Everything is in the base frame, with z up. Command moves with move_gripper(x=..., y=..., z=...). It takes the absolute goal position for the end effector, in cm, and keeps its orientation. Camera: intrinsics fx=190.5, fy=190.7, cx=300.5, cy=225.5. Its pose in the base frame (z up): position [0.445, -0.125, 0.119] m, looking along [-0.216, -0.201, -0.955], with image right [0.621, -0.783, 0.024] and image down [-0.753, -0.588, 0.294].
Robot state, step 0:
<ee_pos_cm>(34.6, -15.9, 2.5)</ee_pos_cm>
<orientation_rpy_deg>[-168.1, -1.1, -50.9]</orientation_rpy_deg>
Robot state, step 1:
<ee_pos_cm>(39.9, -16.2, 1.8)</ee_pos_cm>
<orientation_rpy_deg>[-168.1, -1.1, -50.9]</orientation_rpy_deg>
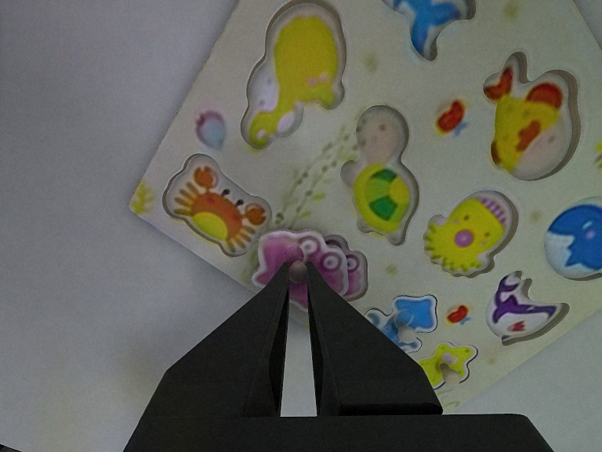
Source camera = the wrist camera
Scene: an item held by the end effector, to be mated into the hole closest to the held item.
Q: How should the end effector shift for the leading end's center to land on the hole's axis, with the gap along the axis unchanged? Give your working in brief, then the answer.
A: Now at (39.9, -16.2, 1.8)
Move by (0.6, -1.6, 0.0)
x: 39.9 + 0.6 = 40.5
y: -16.2 - 1.6 = -17.8
z: 1.8 + 0.0 = 1.8
Answer: move_gripper(x=40.5, y=-17.8, z=1.8)
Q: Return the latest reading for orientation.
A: [-168.1, -1.1, -50.9]
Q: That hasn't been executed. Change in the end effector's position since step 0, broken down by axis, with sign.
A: (5.3, -0.3, -0.7)
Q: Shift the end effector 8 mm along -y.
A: move_gripper(x=39.9, y=-17.0, z=1.8)
